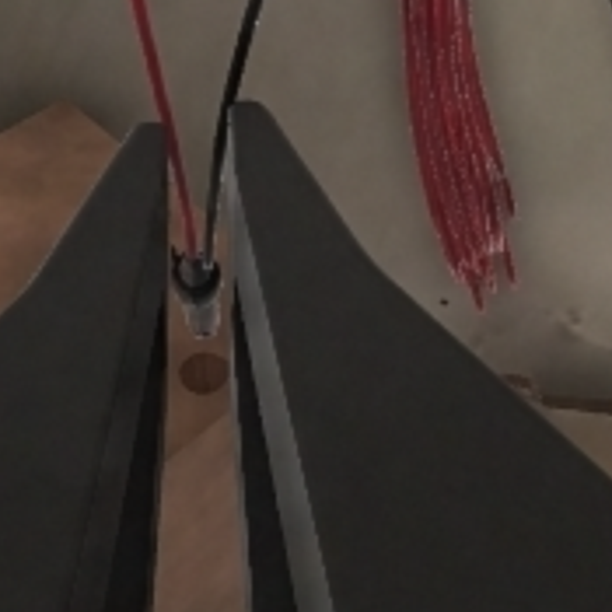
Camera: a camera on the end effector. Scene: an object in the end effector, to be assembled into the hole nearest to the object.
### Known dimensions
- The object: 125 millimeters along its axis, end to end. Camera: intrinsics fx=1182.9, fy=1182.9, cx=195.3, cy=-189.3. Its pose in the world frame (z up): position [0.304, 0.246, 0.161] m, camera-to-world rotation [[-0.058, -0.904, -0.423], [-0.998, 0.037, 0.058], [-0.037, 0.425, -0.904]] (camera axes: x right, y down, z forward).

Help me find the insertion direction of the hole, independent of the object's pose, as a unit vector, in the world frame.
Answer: [-1.00, 0.00, 0.00]
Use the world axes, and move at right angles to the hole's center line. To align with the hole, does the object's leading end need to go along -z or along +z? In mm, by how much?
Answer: -z, 9.0 mm
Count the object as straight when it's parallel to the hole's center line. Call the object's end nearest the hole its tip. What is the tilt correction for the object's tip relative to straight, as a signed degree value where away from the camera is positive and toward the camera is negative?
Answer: -19°
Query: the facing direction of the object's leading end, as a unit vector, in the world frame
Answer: [-0.94, 0.01, -0.33]
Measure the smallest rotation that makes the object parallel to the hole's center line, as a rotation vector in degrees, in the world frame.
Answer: [0, 19, 1]
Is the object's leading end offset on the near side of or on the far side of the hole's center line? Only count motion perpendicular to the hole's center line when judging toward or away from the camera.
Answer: Near side
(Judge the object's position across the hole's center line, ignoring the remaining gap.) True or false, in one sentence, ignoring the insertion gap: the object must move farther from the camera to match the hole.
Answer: True, it must move farther from the camera.
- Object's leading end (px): (203, 325)
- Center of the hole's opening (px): (206, 372)
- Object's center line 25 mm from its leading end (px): (191, 226)
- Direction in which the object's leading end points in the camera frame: [0.06, 0.71, 0.70]
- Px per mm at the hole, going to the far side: 6.5
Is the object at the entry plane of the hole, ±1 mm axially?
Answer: No
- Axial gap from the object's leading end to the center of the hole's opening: 18.7 mm
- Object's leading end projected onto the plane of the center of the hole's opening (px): (211, 433)
